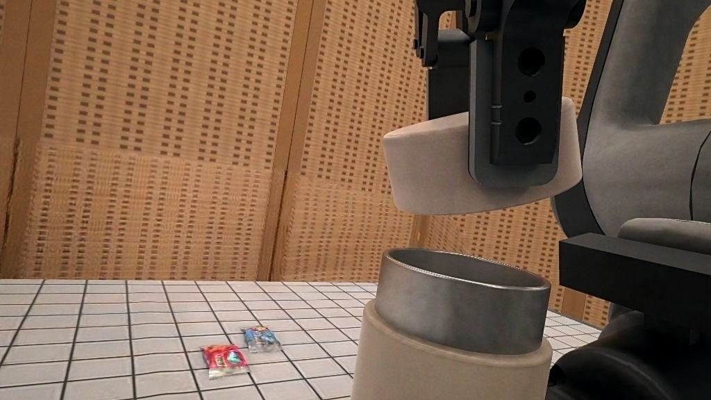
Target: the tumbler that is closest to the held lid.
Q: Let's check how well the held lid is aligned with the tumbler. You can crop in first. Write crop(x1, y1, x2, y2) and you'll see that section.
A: crop(270, 50, 600, 380)
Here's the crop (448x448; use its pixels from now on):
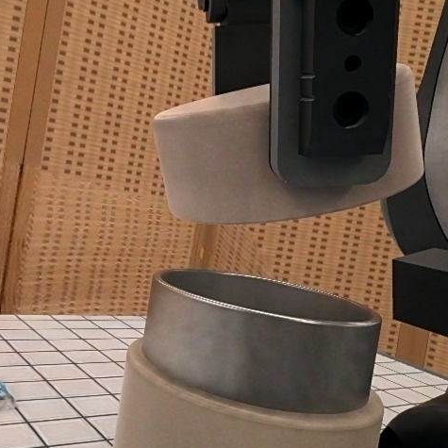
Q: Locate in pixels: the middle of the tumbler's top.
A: (262, 291)
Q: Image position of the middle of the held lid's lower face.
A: (288, 187)
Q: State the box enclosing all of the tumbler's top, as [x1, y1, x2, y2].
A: [153, 267, 382, 324]
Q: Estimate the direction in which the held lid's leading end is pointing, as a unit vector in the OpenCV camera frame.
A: [0.22, 0.96, 0.20]
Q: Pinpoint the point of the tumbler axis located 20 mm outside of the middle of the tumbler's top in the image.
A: (274, 214)
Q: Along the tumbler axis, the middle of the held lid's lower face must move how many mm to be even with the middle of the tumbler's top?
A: 27.4 mm
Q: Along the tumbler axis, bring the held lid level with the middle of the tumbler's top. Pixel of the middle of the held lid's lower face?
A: (271, 289)
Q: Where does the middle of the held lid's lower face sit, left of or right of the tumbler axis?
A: right
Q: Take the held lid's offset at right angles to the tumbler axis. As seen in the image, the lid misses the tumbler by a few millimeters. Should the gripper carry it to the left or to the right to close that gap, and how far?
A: To the left, 2.2 mm
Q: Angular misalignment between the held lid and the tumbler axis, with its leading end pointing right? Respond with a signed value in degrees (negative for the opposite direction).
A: 17
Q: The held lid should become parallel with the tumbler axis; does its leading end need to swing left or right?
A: left
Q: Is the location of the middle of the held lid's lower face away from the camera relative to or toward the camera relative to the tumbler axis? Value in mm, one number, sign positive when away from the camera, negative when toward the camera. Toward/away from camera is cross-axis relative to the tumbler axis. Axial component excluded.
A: 7.0
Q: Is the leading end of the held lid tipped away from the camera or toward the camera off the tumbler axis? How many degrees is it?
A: 15 degrees away
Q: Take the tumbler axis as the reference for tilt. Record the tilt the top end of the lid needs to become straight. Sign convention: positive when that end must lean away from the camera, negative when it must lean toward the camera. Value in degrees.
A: 15°
